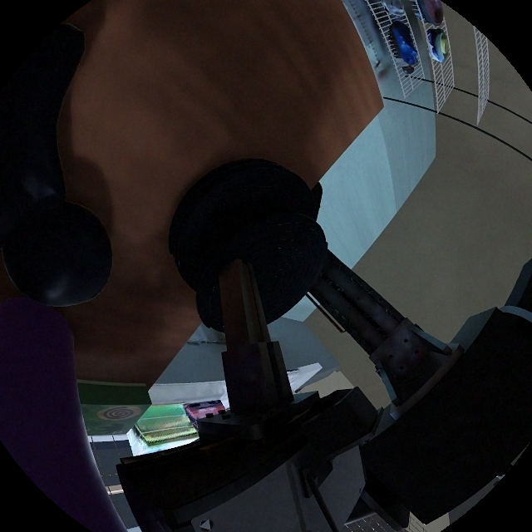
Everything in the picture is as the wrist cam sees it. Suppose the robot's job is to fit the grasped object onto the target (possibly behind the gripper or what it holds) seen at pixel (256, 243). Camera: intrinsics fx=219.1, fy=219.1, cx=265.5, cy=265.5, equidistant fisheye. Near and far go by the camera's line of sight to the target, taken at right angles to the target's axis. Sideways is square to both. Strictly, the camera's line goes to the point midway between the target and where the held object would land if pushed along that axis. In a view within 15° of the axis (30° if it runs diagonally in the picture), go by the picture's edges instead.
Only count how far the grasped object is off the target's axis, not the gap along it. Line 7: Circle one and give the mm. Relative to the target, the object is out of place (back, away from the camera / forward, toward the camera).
Back, away from the camera, 21.6 mm
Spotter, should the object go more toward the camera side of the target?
Yes
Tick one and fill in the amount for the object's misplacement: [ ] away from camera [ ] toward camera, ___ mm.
Away from camera, 21.6 mm
